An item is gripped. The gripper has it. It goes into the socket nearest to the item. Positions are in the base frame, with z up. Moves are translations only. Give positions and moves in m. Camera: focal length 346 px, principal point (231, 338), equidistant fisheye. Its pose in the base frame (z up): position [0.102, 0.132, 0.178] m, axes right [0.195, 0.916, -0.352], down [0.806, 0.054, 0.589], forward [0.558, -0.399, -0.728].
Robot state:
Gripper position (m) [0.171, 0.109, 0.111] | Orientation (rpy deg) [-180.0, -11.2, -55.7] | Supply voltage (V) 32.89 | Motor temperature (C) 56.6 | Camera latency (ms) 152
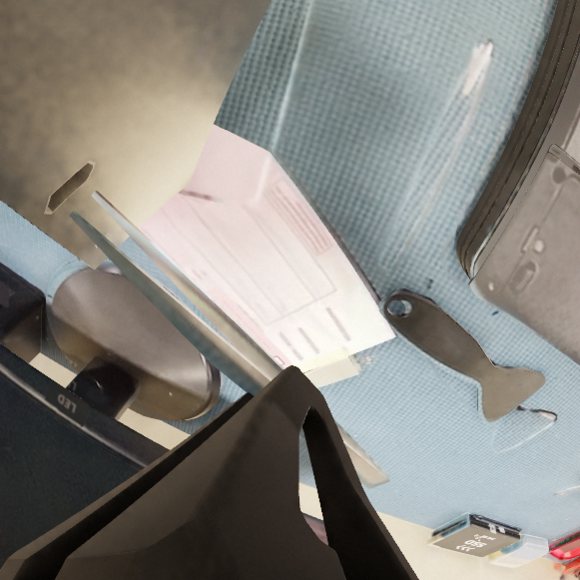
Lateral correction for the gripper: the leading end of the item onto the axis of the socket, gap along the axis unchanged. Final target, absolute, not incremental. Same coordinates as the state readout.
[0.171, 0.109, 0.111]

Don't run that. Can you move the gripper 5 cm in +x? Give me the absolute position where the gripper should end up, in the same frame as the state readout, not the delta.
[0.221, 0.109, 0.111]

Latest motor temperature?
56.6 C
